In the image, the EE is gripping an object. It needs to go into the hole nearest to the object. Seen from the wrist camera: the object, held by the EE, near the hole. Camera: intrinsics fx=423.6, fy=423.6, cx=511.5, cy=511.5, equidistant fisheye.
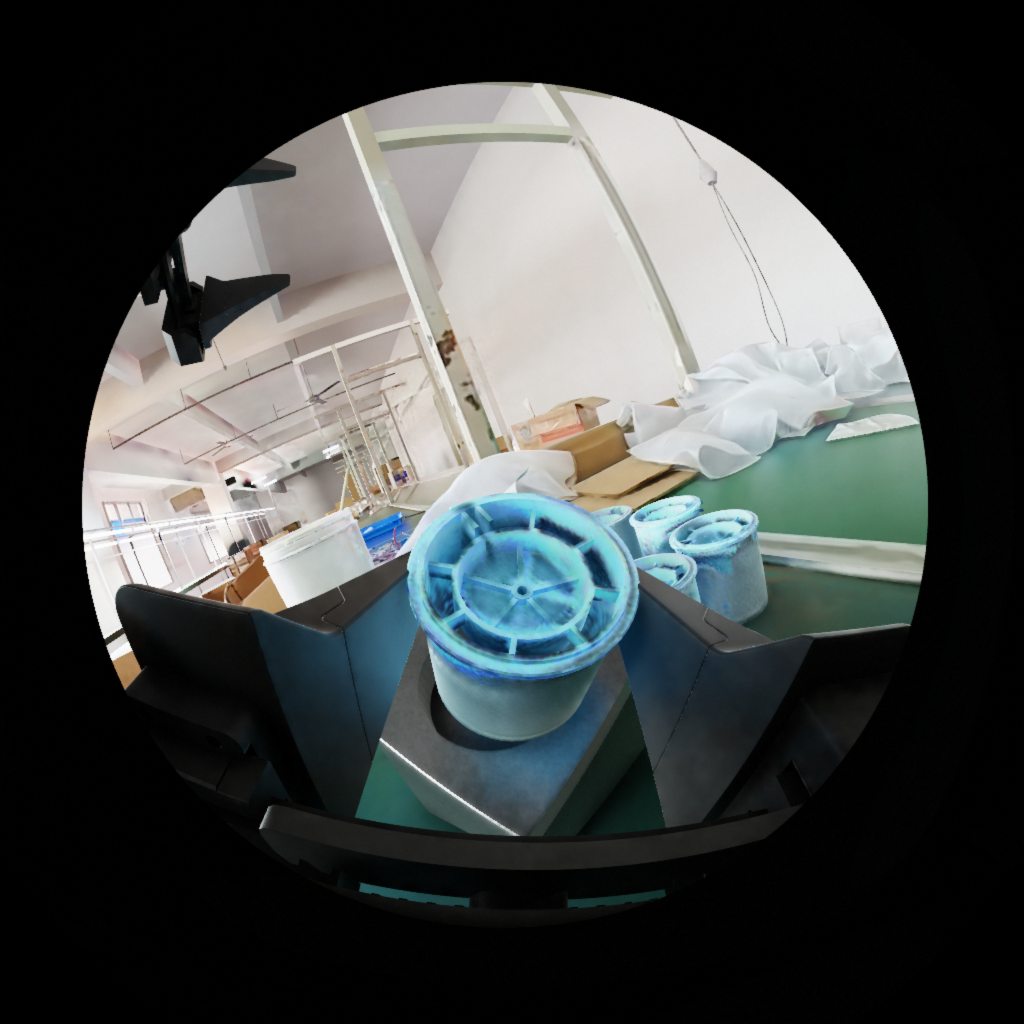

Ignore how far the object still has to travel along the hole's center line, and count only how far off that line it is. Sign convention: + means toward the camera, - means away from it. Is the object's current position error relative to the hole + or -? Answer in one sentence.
The error is +.

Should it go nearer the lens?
No

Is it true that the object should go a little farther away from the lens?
Yes

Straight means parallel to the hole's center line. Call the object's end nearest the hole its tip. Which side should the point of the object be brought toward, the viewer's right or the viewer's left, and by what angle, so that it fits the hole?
The viewer's right, 9°

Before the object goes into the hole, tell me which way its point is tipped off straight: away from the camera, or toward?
Away

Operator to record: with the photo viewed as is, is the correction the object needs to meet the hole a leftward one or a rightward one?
Leftward
